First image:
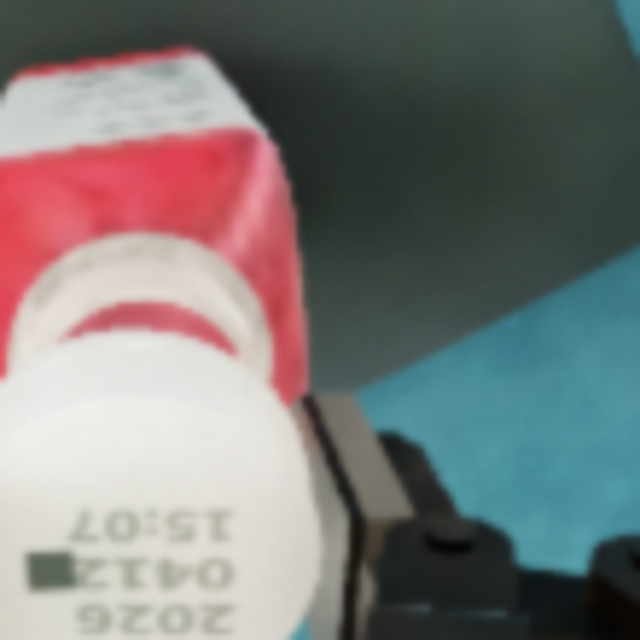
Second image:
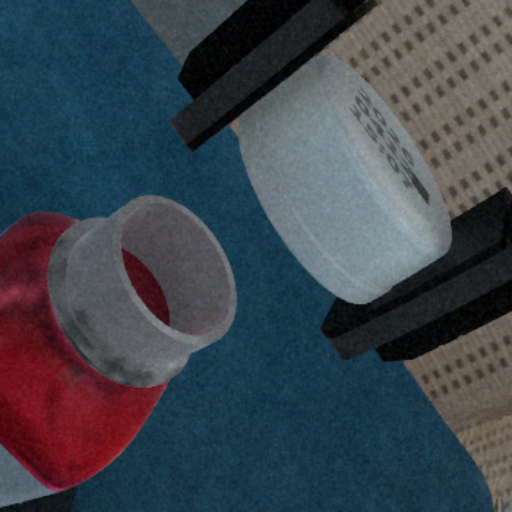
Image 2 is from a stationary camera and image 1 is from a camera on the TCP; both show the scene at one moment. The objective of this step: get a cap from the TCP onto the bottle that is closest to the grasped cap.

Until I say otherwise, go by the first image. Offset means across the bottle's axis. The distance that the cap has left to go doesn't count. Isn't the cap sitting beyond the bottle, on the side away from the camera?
No
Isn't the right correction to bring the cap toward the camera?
No
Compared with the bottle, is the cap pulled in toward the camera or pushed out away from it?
Pulled in
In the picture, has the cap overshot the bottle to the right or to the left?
It has overshot to the left.
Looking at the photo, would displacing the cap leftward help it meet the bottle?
No
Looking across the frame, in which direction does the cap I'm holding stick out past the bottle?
To the left.
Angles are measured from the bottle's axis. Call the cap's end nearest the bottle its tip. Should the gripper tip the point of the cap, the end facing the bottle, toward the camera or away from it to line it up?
Away from it
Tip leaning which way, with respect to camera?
Toward the camera.
